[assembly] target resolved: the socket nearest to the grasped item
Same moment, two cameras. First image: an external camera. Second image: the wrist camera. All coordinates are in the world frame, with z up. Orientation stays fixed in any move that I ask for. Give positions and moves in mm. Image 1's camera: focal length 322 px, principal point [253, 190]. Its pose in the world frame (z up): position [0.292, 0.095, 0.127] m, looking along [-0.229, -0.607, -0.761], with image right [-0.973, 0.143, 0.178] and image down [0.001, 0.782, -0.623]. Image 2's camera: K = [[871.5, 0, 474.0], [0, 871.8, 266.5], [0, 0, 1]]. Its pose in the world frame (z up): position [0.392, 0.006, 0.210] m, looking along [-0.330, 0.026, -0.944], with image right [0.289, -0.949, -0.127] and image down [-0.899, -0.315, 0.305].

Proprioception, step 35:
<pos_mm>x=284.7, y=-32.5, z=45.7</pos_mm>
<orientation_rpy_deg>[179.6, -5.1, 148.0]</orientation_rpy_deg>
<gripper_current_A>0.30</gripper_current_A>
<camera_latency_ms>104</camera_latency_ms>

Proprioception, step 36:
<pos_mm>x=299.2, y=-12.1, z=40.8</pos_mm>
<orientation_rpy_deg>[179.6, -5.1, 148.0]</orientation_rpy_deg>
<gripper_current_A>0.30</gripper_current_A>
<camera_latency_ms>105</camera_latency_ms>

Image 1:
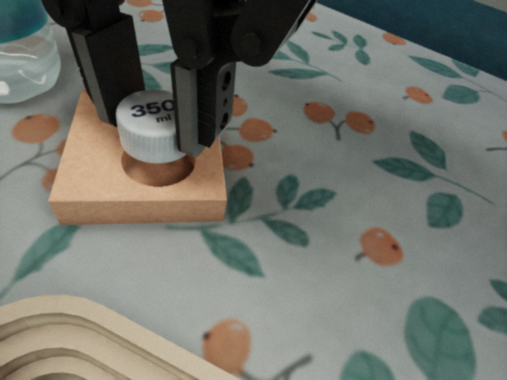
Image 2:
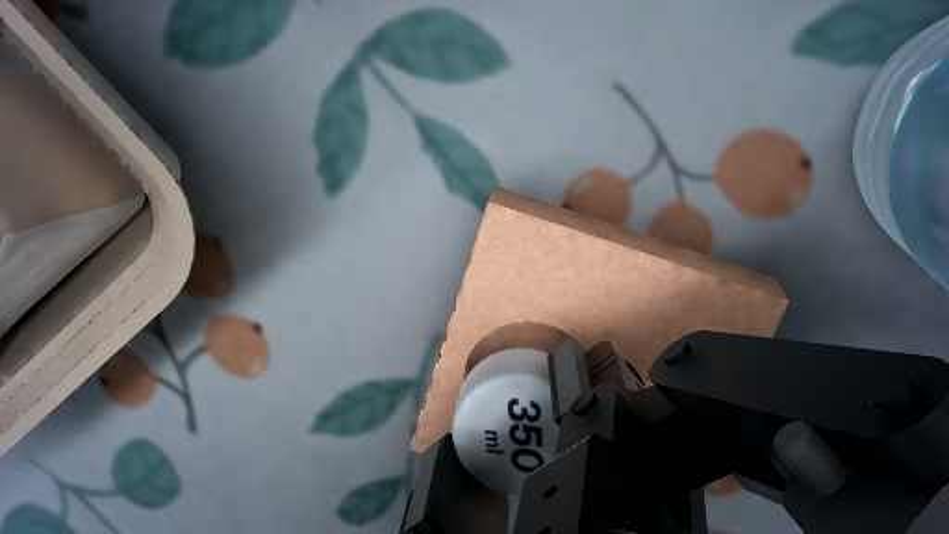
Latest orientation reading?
[179.6, -5.1, 148.0]

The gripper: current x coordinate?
299.2

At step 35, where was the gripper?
x=284.7, y=-32.5, z=45.7

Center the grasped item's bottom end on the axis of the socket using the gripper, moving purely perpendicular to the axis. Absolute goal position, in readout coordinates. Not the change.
x=299.4, y=-12.6, z=40.8
